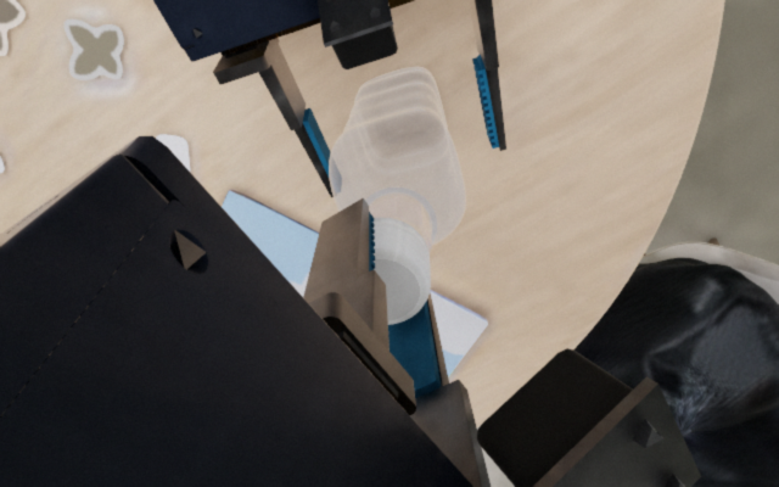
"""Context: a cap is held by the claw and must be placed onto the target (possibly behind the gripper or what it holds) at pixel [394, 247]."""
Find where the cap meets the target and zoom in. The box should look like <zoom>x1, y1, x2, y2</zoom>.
<zoom>310, 170, 460, 320</zoom>
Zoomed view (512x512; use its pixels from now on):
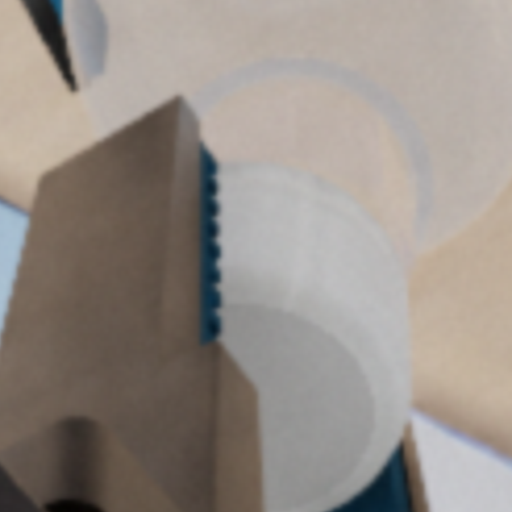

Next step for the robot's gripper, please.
Tilt the cap's back end 6 degrees toward the viewer, pivoting on its leading end. Shift the cap 3.8 mm to the right. Then push it straight on.
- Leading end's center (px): (250, 282)
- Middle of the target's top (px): (287, 262)
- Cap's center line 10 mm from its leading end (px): (244, 339)
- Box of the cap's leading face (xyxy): [101, 153, 400, 399]
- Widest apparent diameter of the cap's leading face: 301 px
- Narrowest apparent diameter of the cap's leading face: 246 px
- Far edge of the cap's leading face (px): (243, 399)
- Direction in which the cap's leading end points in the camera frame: [0.05, -0.55, 0.83]
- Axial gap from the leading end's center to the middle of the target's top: 4.3 mm
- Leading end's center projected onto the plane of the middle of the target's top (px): (252, 263)
